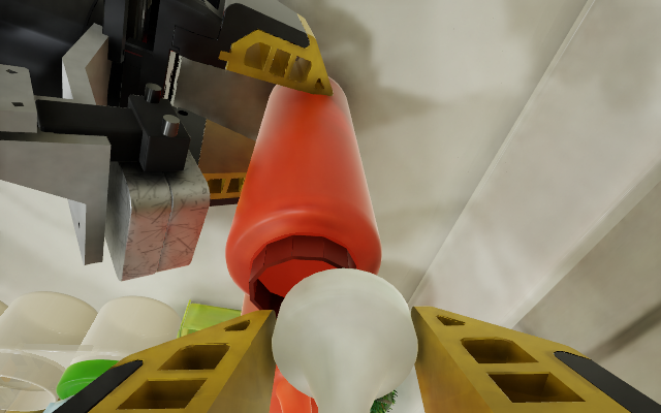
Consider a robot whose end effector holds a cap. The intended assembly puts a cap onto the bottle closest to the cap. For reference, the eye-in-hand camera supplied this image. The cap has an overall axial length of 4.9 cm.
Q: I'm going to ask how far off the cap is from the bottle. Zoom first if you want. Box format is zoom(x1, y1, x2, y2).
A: zoom(160, 123, 450, 413)
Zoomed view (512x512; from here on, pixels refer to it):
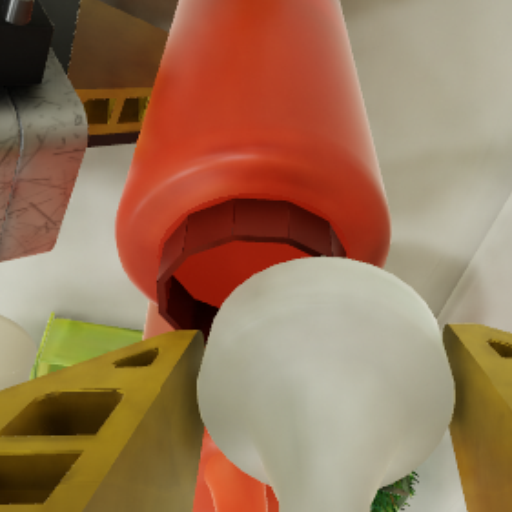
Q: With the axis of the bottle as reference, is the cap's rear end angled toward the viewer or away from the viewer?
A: toward
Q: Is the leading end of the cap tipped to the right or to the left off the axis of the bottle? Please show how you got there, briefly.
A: Leading end at (324, 352)
20 mm back along its center line: (324, 451)
If it were straight, that would be at (335, 475)
The difference has a component of 11.7 px to the left
At about 6.93 px/mm, that's 11.7 / 6.93 = 1.7 mm
Its rear end leans asin(1.7 / 20) = 5° that way, so its leading end points to the right
Answer: right
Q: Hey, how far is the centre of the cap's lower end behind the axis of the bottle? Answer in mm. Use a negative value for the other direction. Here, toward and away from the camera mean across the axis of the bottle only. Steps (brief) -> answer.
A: Leading end at (324, 352), bottle at (253, 302)
Gap along the axis ≈ 7.1 mm
Pushed straight on, it lands at (321, 317)
Its miss has a component of 18.0 px away from the viewer
Scale that way ≈ 3.33 px/mm
Offset = 18.0 / 3.33 = 5.4 mm
Answer: 5.4
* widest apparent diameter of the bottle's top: 194 px
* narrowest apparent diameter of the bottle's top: 119 px
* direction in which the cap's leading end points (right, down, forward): [0.04, -0.36, 0.93]
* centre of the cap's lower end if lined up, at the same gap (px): (253, 338)
